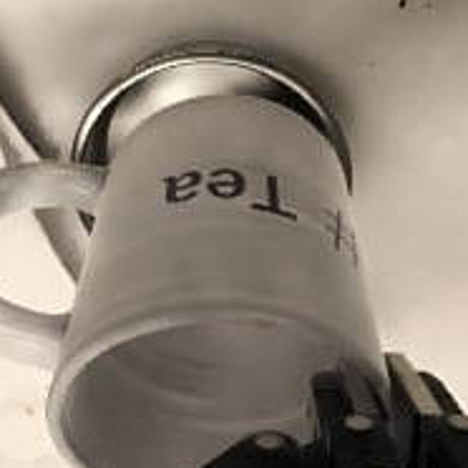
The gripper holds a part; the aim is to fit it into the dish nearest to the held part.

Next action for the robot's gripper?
Swing the part's back end 4.0 degrees towards the camera, pivoting on its leading end. Move the part 5.4 mm left. Then guide it straight in.

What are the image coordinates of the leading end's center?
x=226, y=203

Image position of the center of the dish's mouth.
x=211, y=192

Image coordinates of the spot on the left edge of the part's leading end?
x=107, y=197

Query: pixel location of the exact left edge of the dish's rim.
x=81, y=185

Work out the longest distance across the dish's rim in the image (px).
258

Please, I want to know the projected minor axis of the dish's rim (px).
227

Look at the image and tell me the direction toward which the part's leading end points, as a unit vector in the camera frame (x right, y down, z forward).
[0.00, -0.69, 0.73]

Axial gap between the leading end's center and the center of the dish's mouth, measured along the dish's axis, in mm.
5.7 mm

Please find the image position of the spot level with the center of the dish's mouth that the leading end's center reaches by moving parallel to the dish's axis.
x=226, y=195

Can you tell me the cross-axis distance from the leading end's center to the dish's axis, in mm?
5.4
